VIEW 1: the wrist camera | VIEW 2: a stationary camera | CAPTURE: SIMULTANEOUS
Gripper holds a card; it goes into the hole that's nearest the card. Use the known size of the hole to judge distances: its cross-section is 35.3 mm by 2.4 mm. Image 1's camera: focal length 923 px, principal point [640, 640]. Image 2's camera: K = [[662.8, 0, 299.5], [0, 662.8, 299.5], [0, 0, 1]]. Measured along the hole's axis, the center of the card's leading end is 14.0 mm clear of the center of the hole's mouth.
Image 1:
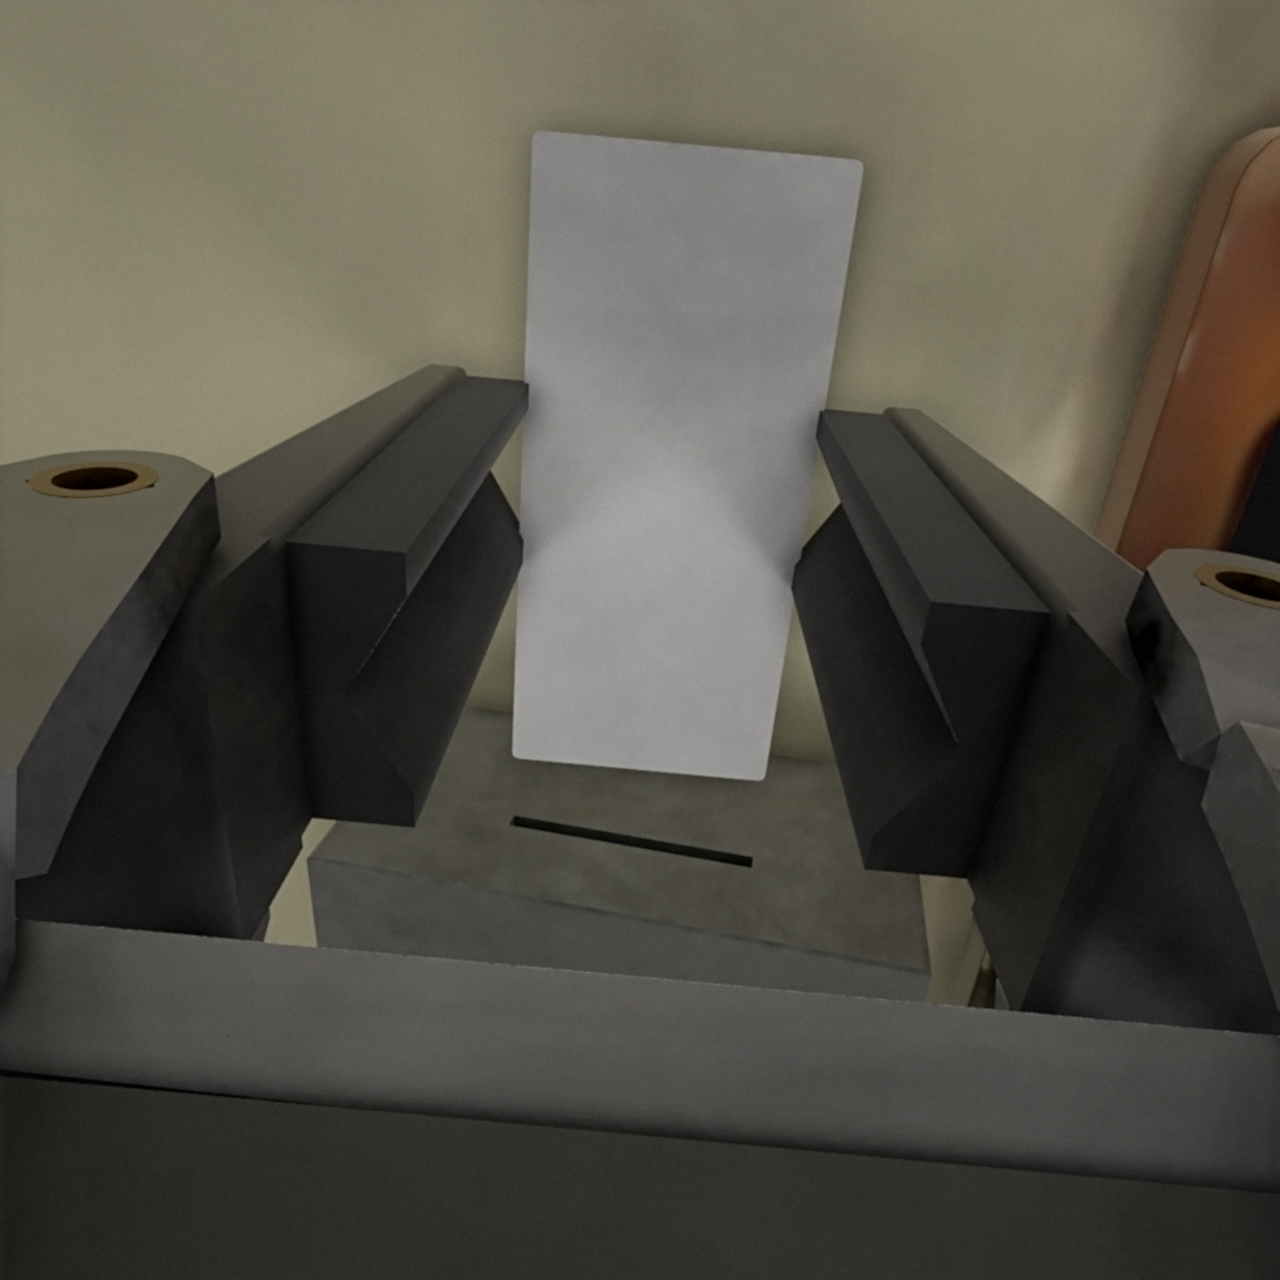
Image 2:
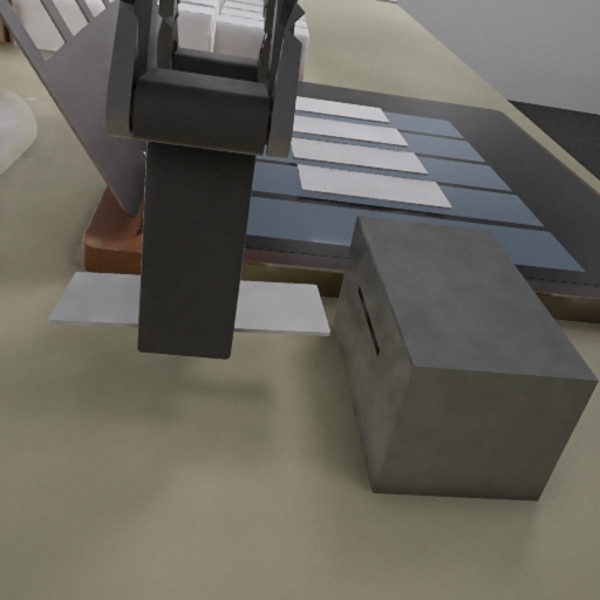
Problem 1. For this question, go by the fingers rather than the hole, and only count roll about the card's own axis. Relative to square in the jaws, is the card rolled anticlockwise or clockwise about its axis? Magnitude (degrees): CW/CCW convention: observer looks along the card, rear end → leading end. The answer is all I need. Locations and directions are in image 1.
0°
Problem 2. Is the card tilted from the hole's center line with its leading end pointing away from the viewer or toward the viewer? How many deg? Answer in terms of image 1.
3° toward
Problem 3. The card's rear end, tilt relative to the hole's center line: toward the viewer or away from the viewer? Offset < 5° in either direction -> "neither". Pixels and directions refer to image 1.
neither
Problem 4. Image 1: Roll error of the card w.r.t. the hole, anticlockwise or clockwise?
anticlockwise
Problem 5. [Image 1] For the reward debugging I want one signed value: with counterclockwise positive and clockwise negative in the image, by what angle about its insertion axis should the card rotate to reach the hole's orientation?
-8°
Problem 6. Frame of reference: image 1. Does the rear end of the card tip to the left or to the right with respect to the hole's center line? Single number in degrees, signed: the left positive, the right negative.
-1
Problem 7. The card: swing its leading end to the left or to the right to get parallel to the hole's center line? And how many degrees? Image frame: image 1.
1° right
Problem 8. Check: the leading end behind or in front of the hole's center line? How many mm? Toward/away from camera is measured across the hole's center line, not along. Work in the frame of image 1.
1.7 mm in front
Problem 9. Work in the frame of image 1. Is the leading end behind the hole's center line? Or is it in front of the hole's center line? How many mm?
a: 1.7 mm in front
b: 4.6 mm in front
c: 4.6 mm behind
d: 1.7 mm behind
a
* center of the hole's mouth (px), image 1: [629, 840]
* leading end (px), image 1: [638, 767]
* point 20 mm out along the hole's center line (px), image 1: [638, 722]
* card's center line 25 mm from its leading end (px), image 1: [655, 594]
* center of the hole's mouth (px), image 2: [367, 318]
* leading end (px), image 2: [323, 308]
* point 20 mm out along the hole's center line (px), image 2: [302, 312]
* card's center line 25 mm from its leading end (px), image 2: [238, 304]
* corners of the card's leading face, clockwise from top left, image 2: [316, 284], [330, 332], [330, 336], [316, 287]
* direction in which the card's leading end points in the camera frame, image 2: [0.99, 0.05, 0.12]
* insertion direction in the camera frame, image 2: [0.98, 0.09, 0.16]
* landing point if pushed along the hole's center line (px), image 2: [368, 312]
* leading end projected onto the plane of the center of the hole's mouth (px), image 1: [631, 849]
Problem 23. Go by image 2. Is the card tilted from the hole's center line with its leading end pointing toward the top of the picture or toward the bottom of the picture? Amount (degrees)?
2° up
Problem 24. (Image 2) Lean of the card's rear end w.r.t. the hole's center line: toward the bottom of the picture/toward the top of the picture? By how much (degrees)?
2° down
